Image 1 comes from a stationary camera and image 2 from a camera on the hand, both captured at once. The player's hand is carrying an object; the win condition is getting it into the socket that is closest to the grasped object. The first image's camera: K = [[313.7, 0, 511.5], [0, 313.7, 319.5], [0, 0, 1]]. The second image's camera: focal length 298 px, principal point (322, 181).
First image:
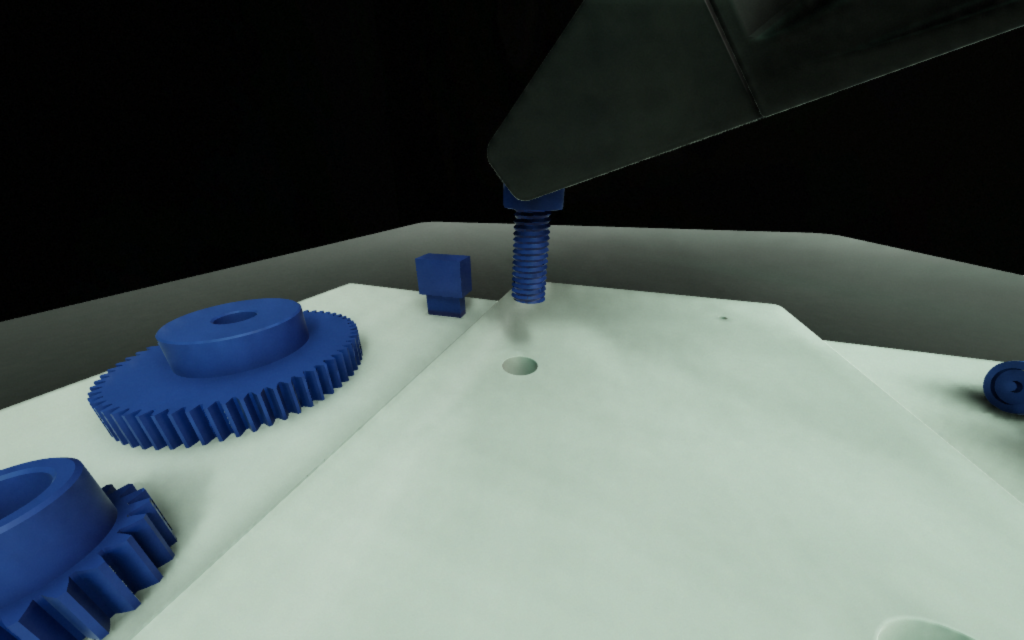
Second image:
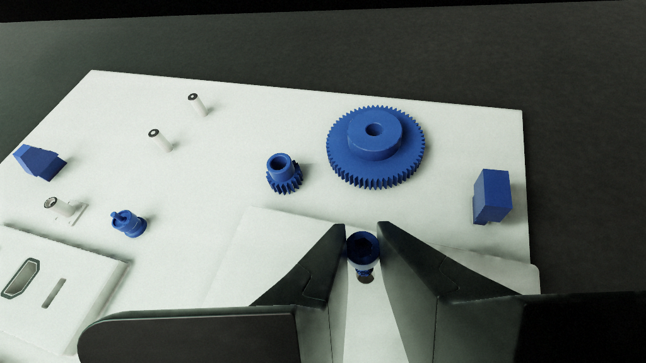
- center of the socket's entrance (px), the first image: (519, 364)
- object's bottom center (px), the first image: (528, 297)
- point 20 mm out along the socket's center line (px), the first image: (520, 291)
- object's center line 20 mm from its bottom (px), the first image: (532, 207)
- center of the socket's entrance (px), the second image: (365, 274)
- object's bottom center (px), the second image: (364, 267)
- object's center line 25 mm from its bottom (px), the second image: (362, 249)
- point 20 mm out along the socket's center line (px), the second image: (364, 262)
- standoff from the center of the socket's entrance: 19 mm
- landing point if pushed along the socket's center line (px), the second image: (364, 277)
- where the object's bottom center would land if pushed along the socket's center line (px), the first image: (526, 366)

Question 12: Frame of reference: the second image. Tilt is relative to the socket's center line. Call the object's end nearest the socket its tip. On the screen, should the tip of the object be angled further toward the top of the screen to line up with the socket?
No

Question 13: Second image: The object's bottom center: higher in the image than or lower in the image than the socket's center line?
lower

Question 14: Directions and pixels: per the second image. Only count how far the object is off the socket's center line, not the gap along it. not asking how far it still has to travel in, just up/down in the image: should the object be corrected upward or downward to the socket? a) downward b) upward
b

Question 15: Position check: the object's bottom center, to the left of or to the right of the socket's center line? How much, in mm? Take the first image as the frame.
right, 2 mm

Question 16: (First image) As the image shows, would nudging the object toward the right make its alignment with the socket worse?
Yes

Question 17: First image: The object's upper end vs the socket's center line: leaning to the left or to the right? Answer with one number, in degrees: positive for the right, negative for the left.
+2
